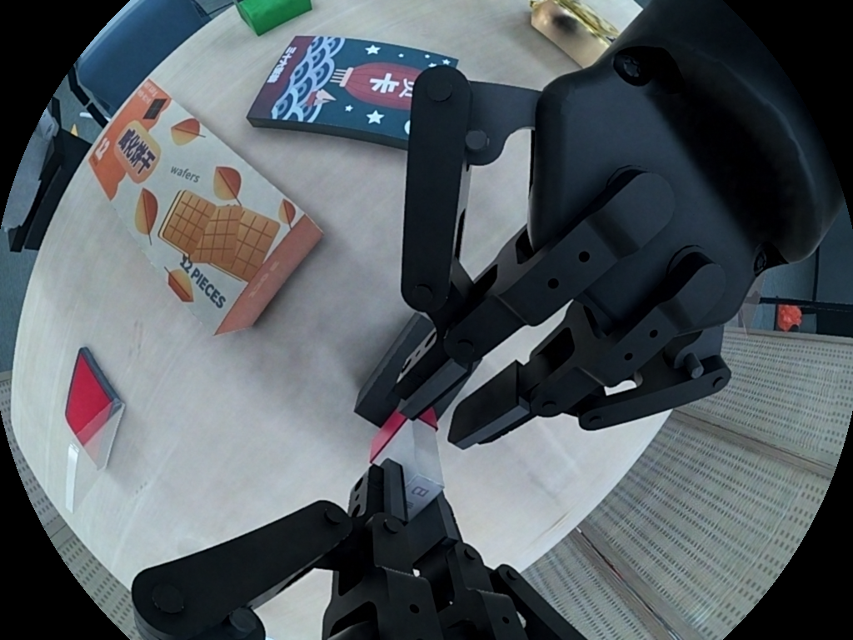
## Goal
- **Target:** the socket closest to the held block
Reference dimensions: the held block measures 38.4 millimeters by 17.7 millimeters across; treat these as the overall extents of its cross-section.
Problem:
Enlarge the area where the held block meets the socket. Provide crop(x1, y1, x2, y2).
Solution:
crop(290, 260, 550, 520)
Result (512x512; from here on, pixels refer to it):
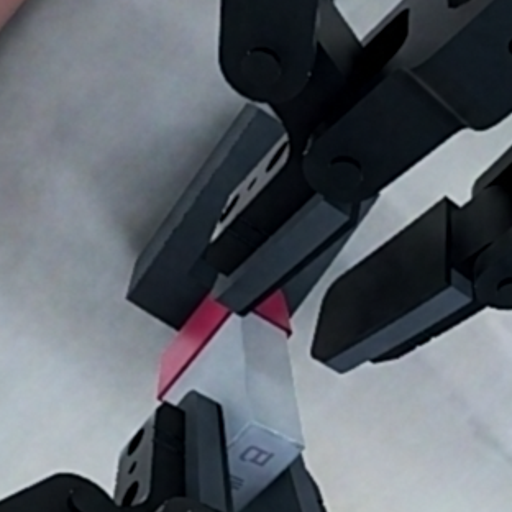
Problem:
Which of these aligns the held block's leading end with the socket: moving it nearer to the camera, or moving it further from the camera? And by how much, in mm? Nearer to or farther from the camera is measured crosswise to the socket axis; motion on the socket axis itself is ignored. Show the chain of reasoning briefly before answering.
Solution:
Leading end at (220, 325), socket at (256, 237)
Gap along the axis ≈ 5.1 mm
Pushed straight in, it lands at (219, 319)
Its miss has a component of 71.3 px further from the camera
Scale that way ≈ 3.15 px/mm
Offset = 71.3 / 3.15 = 22.6 mm
Answer: nearer, 22.6 mm
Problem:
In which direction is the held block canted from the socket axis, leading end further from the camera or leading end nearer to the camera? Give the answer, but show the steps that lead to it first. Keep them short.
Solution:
If it were straight, the held block would be seen about 24° from end-on
It's seen about 31° from end-on
Its rear end leans 31 - 24 = 7° further from the camera, so its leading end points nearer to the camera
Answer: nearer
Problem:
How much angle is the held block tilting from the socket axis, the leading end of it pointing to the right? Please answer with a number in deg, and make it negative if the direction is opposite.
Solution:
+3
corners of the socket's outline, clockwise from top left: (268, 158), (326, 199), (244, 310), (186, 274)
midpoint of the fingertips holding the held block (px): (220, 462)
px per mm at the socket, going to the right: 3.4
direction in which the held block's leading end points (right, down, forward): [-0.10, -0.18, 0.98]
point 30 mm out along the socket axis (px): (270, 269)
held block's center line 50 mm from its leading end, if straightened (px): (233, 416)
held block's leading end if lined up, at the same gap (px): (258, 241)
